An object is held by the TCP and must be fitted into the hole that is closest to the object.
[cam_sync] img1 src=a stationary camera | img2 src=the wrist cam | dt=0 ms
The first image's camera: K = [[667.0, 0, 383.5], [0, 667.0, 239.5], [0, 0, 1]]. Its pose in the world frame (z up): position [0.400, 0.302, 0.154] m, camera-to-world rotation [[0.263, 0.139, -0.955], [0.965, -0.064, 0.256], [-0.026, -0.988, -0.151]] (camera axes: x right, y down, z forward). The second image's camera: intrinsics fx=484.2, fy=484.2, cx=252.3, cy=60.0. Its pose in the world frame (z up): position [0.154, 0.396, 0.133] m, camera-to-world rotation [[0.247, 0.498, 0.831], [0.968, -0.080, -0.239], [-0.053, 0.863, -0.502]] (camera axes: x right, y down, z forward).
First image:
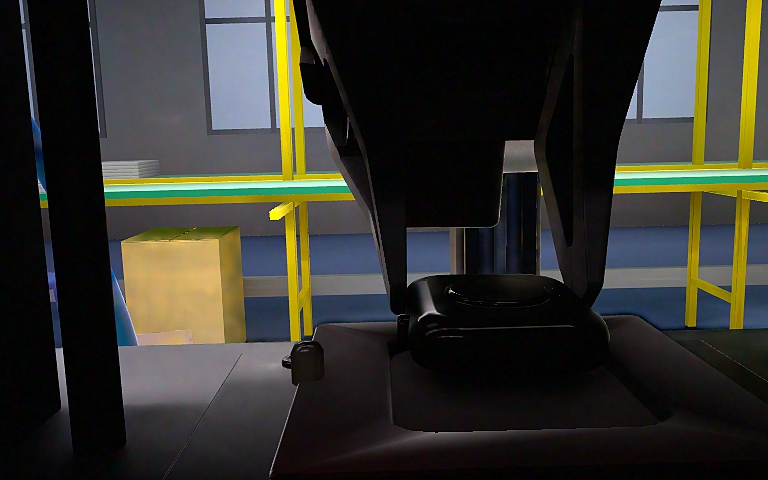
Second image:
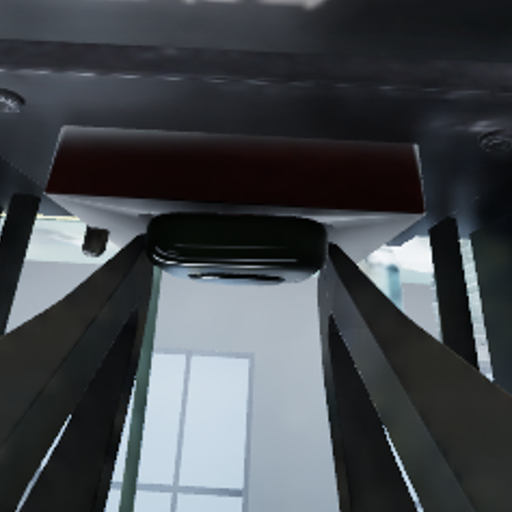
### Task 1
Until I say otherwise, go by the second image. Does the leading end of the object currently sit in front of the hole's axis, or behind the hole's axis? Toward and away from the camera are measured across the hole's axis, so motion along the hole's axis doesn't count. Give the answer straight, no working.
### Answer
in front
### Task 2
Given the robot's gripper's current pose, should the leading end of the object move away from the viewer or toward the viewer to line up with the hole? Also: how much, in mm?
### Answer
17 mm away
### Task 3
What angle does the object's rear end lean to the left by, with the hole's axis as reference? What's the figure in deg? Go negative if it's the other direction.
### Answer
-1
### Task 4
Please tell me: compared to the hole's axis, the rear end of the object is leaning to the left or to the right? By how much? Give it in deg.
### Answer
1 deg right
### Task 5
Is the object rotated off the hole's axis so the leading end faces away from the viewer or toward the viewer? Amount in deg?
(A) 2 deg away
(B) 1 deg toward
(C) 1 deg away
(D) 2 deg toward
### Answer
D
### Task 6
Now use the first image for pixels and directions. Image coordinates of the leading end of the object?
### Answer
(495, 339)
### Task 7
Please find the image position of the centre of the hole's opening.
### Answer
(506, 371)
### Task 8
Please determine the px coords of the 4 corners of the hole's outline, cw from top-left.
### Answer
(381, 335), (588, 329), (693, 424), (384, 433)
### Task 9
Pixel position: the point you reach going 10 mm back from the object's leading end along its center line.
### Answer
(496, 294)
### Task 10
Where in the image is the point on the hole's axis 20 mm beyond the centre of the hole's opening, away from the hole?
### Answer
(506, 269)
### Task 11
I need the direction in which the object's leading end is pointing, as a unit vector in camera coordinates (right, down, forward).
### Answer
[0.01, 0.98, 0.18]
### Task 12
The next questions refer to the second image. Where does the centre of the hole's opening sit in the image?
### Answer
(237, 237)
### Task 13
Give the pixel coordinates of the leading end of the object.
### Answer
(239, 230)
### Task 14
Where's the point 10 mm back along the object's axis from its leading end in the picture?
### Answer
(236, 275)
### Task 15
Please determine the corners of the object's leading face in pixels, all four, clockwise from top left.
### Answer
(141, 208), (331, 215), (308, 246), (172, 241)
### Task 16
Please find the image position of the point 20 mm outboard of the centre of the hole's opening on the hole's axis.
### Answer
(231, 321)
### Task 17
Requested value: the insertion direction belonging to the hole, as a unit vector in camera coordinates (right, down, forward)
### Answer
[0.05, -0.86, 0.50]
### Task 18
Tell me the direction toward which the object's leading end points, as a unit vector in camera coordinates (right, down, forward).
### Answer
[0.03, -0.88, 0.48]
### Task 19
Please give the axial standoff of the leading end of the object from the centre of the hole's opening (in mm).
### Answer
1
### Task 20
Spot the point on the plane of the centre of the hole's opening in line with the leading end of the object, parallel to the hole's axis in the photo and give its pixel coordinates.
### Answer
(239, 225)
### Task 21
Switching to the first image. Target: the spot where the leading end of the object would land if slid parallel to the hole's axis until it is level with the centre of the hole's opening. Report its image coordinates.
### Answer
(495, 344)
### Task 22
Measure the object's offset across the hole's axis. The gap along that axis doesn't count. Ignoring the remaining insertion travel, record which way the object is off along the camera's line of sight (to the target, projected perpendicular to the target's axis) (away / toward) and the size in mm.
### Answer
Away, 17 mm
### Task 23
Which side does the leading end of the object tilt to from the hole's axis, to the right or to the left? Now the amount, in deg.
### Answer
1 deg left
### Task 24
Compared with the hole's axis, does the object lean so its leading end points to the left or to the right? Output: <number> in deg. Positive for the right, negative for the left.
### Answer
-1
